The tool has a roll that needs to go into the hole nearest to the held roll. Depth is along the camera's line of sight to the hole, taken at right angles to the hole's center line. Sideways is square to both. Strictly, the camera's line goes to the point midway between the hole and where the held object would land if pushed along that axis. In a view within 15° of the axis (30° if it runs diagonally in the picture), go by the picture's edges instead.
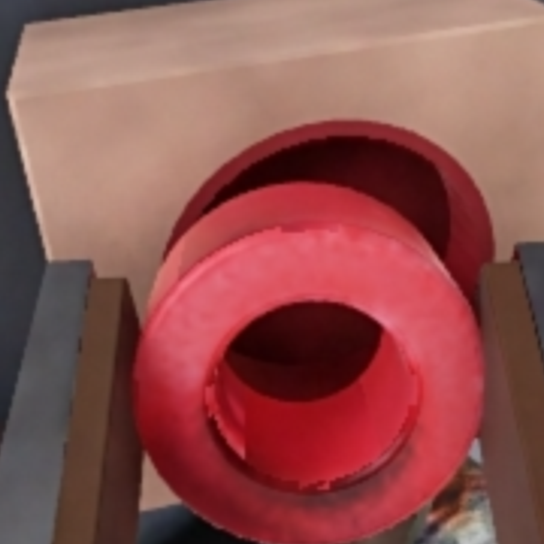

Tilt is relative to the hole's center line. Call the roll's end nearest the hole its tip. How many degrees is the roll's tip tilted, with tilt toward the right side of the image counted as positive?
4°

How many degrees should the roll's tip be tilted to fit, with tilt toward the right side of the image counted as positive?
-4°

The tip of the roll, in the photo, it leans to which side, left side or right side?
right

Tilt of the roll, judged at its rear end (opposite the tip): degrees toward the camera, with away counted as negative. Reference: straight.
12°

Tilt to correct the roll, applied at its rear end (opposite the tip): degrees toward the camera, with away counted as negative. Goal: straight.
-12°

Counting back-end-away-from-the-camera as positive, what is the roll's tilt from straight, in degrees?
-12 degrees

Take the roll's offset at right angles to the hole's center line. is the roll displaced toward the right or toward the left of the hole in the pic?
toward the left

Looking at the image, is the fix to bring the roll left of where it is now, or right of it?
The fix is to bring it right.
